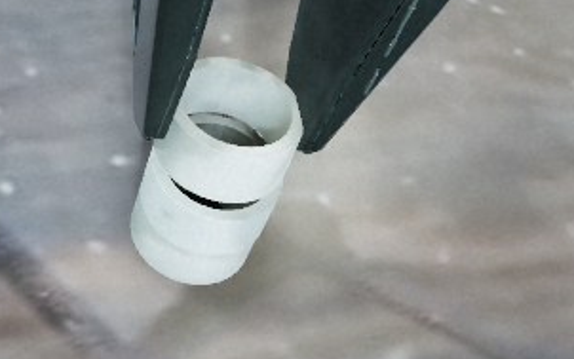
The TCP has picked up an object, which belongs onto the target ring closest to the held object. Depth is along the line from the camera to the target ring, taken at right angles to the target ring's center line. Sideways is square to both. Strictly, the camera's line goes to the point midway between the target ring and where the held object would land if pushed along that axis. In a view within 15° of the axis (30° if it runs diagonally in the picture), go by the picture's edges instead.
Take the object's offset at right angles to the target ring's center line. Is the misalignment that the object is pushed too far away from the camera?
Yes

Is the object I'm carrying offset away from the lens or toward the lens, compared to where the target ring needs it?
It's offset away from the lens.

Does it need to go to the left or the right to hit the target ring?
right

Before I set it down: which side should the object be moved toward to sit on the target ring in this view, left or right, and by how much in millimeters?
Right, 0.6 millimeters

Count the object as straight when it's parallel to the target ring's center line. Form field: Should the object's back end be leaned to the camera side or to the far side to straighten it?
The back end should be leaned 4° to the camera side.

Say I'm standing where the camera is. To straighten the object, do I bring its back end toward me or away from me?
Toward
